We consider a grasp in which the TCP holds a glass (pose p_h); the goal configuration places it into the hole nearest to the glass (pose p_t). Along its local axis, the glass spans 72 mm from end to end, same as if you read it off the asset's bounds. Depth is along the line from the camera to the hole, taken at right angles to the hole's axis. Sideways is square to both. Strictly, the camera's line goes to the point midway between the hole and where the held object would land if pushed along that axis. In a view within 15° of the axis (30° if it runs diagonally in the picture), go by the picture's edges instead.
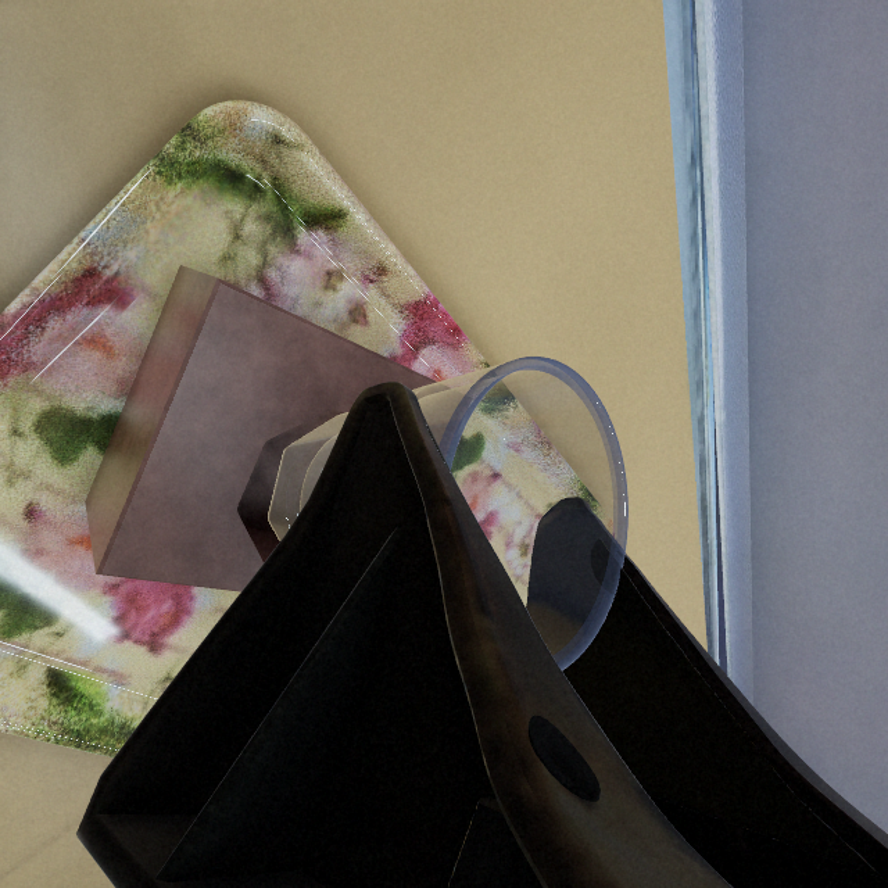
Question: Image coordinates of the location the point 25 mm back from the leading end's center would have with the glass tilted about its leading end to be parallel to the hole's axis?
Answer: (383, 539)
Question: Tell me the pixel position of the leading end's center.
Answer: (343, 501)
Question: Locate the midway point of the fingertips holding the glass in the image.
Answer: (523, 449)
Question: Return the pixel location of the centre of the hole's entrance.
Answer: (328, 495)
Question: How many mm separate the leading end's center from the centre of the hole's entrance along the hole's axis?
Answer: 15.3 mm
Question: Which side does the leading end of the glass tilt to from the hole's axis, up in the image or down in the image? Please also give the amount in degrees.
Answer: 21° down
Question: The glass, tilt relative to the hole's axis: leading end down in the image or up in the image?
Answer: Down
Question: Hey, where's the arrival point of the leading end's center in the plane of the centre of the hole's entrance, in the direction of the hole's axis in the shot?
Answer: (323, 481)
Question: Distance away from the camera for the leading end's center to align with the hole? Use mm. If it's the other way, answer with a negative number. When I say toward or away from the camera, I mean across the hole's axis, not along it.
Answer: 5.2
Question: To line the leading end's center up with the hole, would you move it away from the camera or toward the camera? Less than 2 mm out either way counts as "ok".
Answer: Away
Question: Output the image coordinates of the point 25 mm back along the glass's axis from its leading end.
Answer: (398, 504)
